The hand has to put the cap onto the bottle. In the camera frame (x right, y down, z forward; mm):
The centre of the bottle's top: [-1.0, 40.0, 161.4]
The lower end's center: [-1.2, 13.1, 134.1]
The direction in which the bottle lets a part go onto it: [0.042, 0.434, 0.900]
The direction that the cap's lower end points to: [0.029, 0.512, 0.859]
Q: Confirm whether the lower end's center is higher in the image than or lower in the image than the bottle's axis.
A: Higher
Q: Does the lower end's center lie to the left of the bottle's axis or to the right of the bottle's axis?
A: Right
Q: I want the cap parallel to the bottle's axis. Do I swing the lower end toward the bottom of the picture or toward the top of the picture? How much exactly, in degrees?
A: Up, 5 degrees
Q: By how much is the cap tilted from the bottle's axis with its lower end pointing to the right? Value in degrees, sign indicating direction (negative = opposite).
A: -1
